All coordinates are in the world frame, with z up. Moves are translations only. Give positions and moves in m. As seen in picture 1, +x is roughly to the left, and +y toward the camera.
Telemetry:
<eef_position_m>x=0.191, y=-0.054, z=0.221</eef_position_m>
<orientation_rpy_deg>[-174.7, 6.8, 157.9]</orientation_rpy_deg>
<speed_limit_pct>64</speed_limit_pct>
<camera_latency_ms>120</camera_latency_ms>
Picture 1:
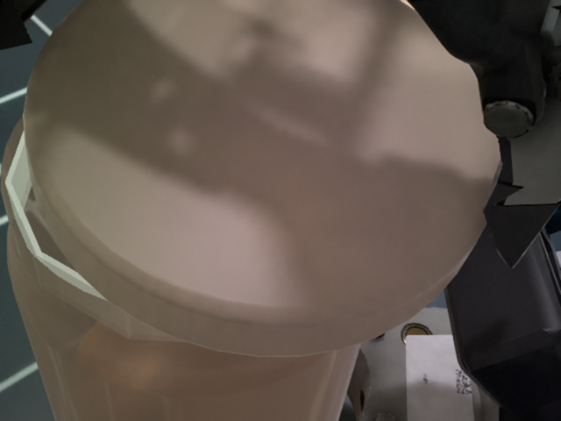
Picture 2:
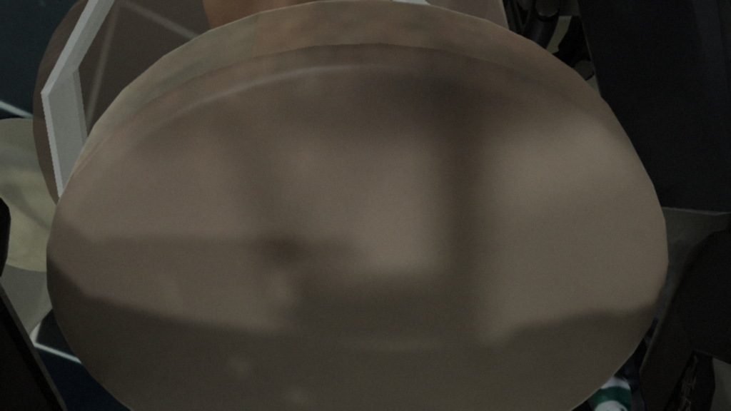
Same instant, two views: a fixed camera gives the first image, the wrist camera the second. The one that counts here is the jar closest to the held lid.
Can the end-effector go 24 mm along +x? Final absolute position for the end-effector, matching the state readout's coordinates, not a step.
x=0.215, y=-0.054, z=0.221
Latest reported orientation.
[-174.7, 6.8, 157.9]
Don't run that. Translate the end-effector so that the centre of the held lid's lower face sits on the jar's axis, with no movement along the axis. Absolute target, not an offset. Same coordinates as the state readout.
x=0.206, y=-0.066, z=0.221
